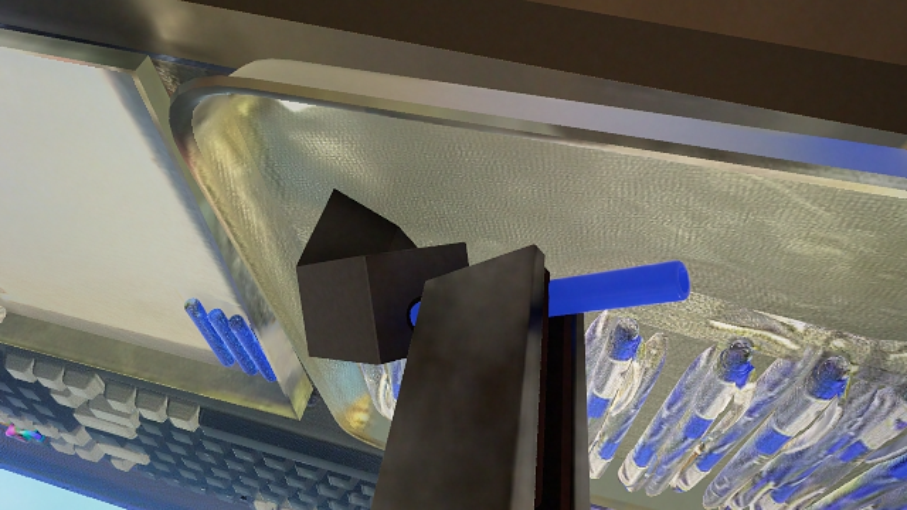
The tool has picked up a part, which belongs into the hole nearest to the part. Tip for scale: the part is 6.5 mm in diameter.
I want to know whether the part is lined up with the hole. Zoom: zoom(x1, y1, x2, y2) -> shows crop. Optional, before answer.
zoom(330, 250, 480, 400)
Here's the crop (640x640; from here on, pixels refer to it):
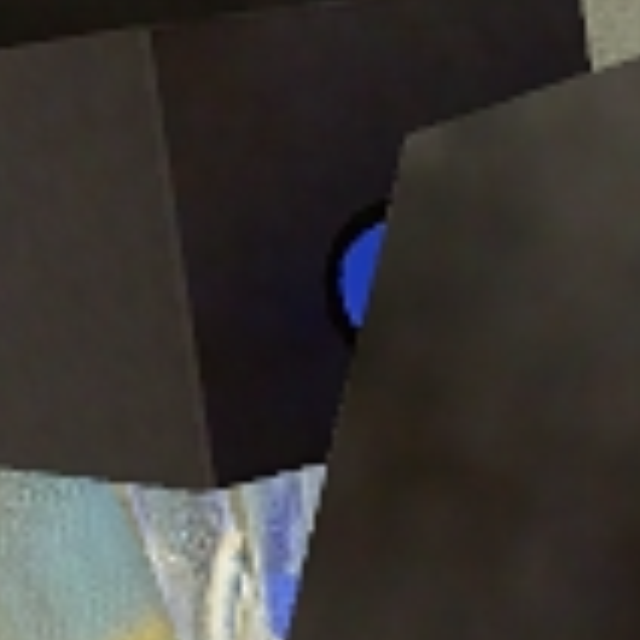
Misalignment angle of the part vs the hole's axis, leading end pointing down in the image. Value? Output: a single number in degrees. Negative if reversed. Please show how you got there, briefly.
Leading end at (366,287)
10 mm back along its center line: (524,265)
If it were straight, that would be at (483,286)
The difference has a component of 21.3 px up in the image
At about 21.66 px/mm, that's 21.3 / 21.66 = 1.0 mm
Its rear end leans asin(1.0 / 10) = 6° that way, so its leading end points down in the image
Final answer: 6
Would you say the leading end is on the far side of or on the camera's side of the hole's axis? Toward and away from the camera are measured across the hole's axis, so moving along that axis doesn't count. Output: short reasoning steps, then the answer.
Leading end at (366,287), hole at (396,282)
Gap along the axis ≈ 3.5 mm
Pushed straight in, it lands at (329,287)
Its miss has a component of 66.9 px towards the camera
Scale that way ≈ 16.78 px/mm
Offset = 66.9 / 16.78 = 4.0 mm
Final answer: camera's side
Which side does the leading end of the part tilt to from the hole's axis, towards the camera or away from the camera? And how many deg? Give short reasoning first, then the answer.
If it were straight, the part would be seen about 32° from end-on
It's seen about 48° from end-on
Its rear end leans 48 - 32 = 16° away from the camera, so its leading end points towards the camera
Final answer: towards, 16 deg
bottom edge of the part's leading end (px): (370,346)
